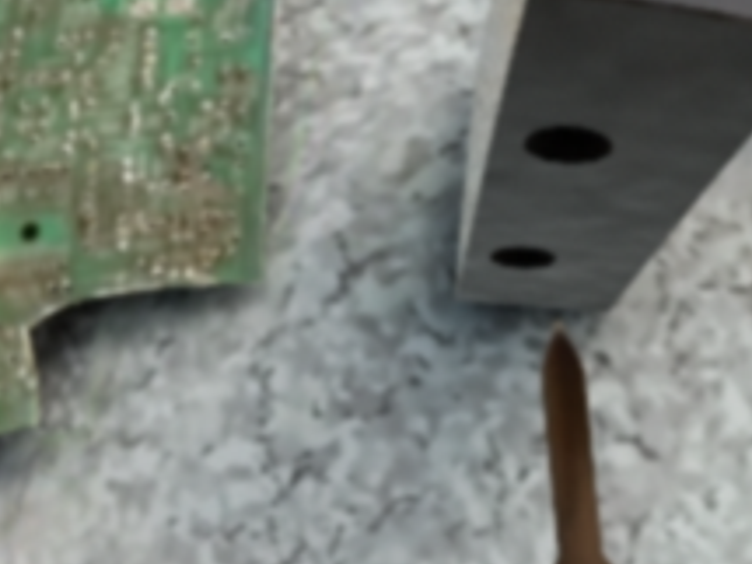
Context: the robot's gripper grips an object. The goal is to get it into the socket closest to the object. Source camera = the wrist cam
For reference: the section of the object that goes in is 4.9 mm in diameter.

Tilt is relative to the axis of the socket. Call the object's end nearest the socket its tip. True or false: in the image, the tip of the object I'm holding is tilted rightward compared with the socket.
False

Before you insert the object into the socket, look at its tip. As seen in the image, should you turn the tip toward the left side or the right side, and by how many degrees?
The right side, 8 degrees

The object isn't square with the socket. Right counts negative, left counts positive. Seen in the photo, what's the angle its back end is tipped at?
-8°
